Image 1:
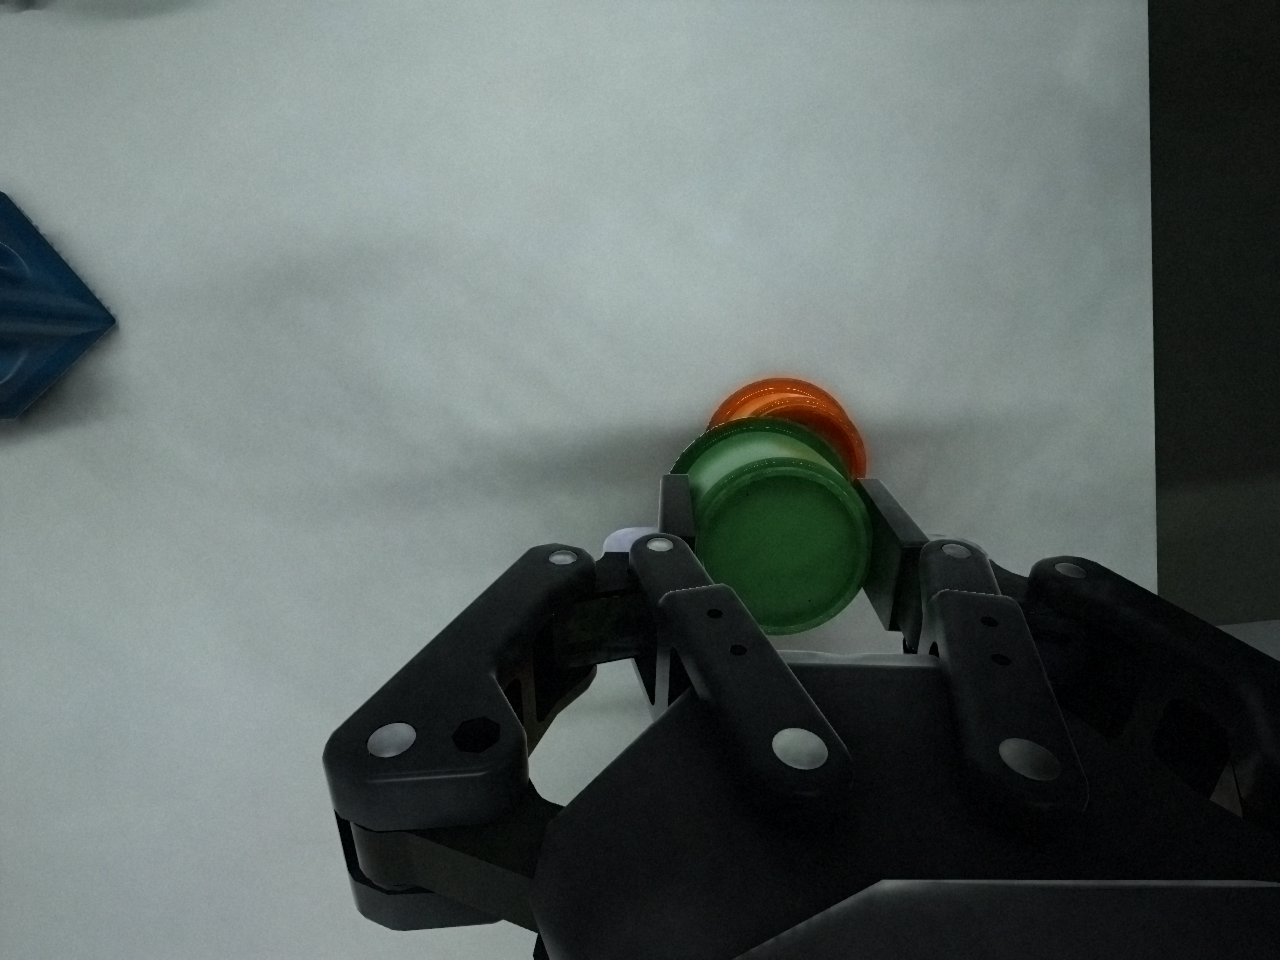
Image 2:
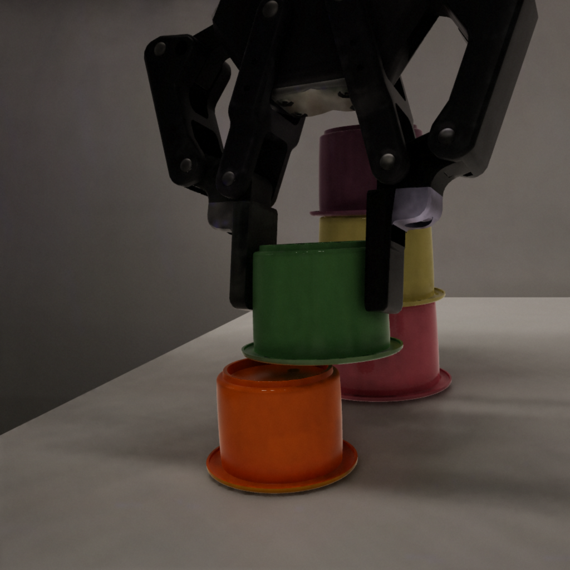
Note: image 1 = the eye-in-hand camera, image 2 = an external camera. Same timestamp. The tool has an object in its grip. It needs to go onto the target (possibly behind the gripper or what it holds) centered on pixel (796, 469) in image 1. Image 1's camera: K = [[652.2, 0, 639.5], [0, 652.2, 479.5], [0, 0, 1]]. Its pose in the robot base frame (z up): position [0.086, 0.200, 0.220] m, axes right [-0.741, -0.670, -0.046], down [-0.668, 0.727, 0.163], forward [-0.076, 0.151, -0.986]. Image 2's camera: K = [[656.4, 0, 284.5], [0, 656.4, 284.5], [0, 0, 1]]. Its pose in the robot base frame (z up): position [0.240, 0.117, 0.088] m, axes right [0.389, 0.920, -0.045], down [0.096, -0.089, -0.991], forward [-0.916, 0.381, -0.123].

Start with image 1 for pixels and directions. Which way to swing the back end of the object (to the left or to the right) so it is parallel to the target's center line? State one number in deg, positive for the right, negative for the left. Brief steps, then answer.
Leading end at (756, 511)
30 mm back along its center line: (776, 543)
If it were straight, that would be at (773, 538)
The difference has a component of 3.1 px to the right
At about 4.22 px/mm, that's 3.1 / 4.22 = 0.7 mm
Its back end leans asin(0.7 / 30) = 1° that way, so its leading end points to the left
=> -1
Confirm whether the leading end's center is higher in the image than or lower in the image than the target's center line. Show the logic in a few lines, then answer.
Leading end at (756, 511), target at (796, 469)
Gap along the axis ≈ 3.3 mm
Pushed straight on, it lands at (755, 509)
Its miss has a component of 40.4 px toward the bottom of the picture
Scale that way ≈ 3.43 px/mm
Offset = 40.4 / 3.43 = 11.8 mm
=> lower
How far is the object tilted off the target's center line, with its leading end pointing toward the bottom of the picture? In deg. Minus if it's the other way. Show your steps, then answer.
Leading end at (756, 511)
30 mm back along its center line: (776, 543)
If it were straight, that would be at (773, 538)
The difference has a component of 5.8 px toward the bottom of the picture
At about 4.06 px/mm, that's 5.8 / 4.06 = 1.4 mm
Its back end leans asin(1.4 / 30) = 3° that way, so its leading end points toward the top of the picture
=> -3
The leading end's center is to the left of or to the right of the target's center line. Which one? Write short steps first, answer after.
Leading end at (756, 511), target at (796, 469)
Gap along the axis ≈ 3.3 mm
Pushed straight on, it lands at (755, 509)
Its miss has a component of 39.7 px to the left
Scale that way ≈ 3.51 px/mm
Offset = 39.7 / 3.51 = 11.3 mm
=> left
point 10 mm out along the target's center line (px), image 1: (803, 474)
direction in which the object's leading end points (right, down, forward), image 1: [0.02, -0.21, 0.98]
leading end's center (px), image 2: (321, 350)
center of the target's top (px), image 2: (277, 366)
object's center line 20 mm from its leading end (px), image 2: (319, 292)
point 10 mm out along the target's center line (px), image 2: (276, 337)
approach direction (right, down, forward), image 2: [0.05, 0.99, 0.12]
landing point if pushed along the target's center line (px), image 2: (322, 360)
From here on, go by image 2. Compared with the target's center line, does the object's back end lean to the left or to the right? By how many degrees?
0°
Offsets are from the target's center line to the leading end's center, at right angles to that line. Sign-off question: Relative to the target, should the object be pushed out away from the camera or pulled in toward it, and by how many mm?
In toward the camera, 6.1 mm
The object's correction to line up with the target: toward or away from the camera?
Toward
